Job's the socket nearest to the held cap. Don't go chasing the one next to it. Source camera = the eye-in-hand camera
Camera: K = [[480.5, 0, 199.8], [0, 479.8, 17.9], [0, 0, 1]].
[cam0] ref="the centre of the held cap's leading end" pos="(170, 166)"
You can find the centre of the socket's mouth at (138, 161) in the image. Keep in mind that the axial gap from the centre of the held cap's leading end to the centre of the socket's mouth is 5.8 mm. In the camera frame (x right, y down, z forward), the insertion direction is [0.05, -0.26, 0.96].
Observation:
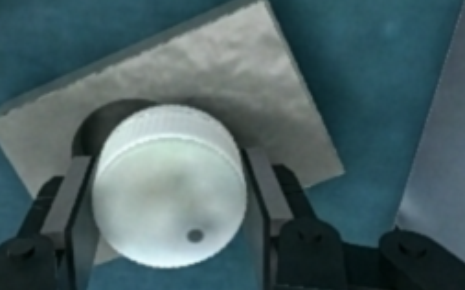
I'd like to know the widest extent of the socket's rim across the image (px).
136 px
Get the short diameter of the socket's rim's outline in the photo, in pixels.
119 px
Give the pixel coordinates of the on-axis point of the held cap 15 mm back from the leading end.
(169, 199)
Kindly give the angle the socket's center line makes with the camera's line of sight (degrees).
33 deg
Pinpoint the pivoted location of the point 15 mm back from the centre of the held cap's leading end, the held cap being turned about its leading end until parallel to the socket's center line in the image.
(164, 198)
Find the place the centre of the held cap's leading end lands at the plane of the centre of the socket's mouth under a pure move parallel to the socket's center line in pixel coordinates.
(172, 156)
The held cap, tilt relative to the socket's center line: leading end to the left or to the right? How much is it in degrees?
Left, 6 deg
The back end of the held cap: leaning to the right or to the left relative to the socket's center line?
Right
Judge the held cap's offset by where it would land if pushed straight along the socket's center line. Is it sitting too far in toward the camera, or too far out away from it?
Too far in toward the camera
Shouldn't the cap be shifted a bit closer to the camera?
No
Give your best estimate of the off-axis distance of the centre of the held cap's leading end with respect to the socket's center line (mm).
10.8 mm
